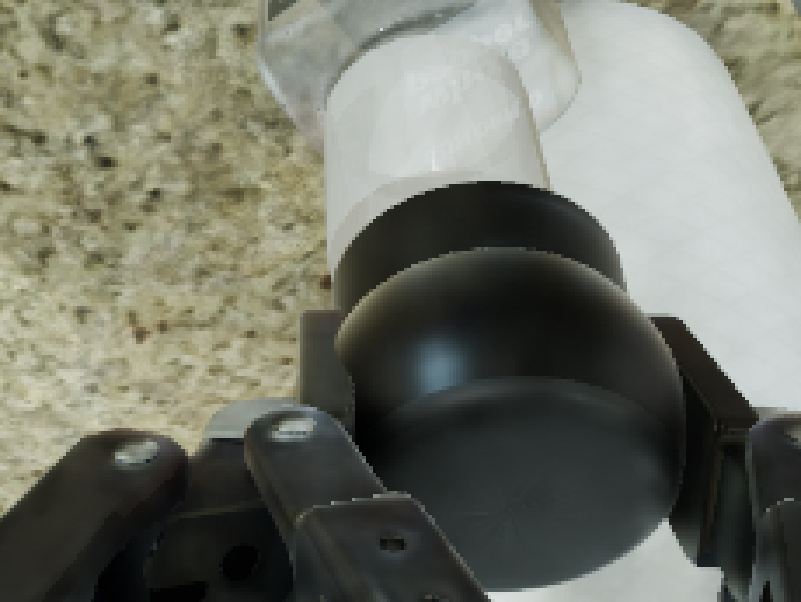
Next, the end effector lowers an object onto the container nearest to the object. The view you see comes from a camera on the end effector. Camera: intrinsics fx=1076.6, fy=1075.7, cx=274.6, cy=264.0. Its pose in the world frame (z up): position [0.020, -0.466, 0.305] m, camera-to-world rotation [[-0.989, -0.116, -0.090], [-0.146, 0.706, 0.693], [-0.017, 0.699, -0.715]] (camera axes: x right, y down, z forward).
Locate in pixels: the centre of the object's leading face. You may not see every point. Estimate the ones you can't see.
(474, 295)
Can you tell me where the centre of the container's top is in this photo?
(444, 259)
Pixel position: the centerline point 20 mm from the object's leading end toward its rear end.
(488, 384)
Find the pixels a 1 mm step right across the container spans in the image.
5.7
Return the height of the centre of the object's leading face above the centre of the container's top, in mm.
14.1 mm
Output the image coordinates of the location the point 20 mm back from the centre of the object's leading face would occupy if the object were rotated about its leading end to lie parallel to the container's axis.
(489, 389)
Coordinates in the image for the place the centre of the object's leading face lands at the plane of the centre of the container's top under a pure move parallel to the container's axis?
(465, 237)
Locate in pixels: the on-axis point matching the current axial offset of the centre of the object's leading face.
(452, 316)
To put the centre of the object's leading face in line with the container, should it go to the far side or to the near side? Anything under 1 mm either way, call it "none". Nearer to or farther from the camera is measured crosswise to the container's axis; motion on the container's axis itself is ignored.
far side
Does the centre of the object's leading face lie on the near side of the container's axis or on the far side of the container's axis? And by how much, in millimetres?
near side, 4.6 mm
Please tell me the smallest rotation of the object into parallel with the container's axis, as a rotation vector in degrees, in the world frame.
[-3, -1, 0]
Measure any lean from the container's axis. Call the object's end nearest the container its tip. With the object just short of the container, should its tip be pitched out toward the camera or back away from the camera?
Out toward the camera
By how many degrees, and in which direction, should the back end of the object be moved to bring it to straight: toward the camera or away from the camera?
4°, away from the camera
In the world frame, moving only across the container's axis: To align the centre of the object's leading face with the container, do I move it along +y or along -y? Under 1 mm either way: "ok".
+y
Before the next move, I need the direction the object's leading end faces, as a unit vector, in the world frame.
[-0.02, 0.06, -1.00]
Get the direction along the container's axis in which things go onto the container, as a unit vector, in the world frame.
[0.00, 0.00, -1.00]
